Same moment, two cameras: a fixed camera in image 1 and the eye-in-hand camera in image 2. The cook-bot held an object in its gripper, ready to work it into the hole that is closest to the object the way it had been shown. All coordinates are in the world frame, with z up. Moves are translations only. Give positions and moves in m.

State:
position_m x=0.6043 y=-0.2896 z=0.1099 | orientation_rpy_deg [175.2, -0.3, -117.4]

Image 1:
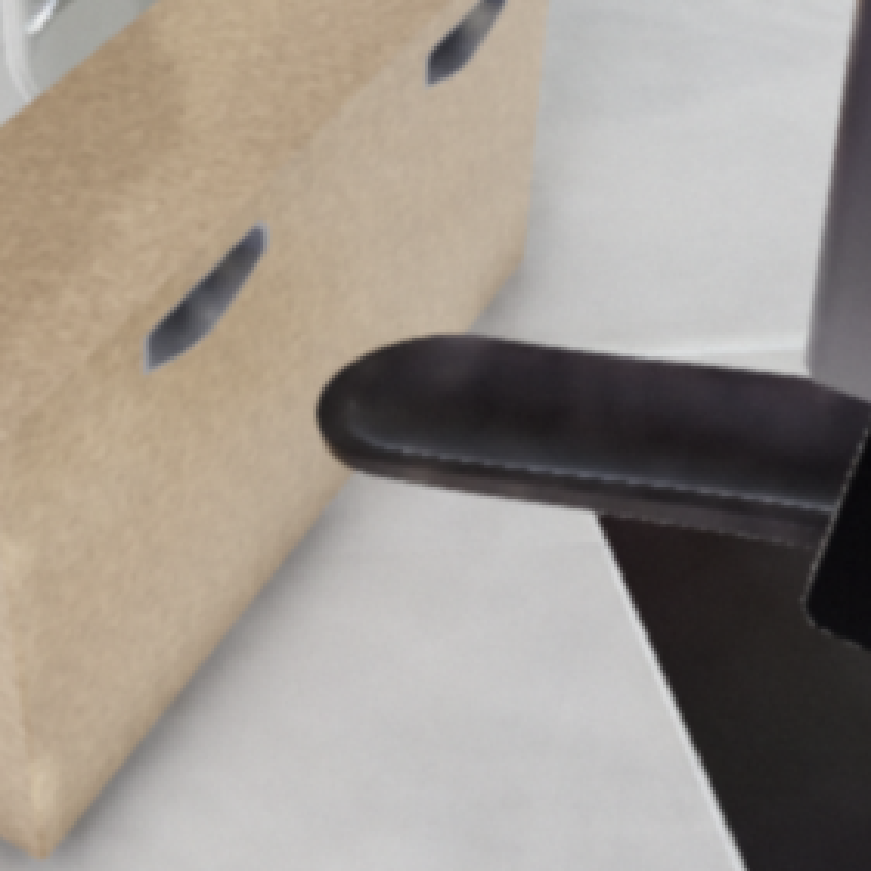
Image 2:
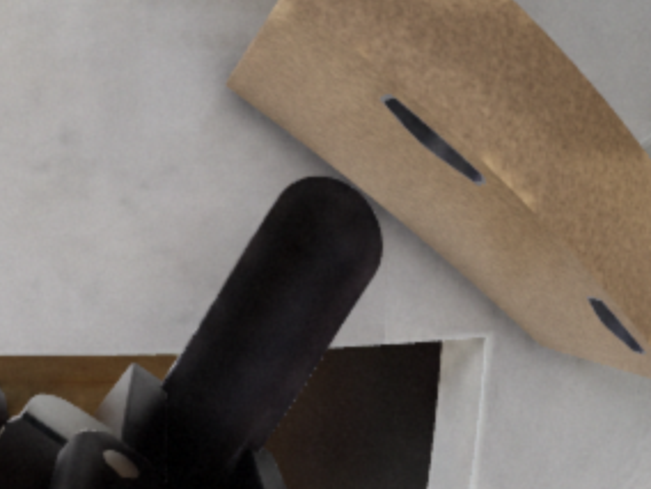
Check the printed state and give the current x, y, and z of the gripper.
x=0.6043 y=-0.2896 z=0.1099

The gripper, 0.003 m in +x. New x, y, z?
x=0.6073 y=-0.2896 z=0.1099
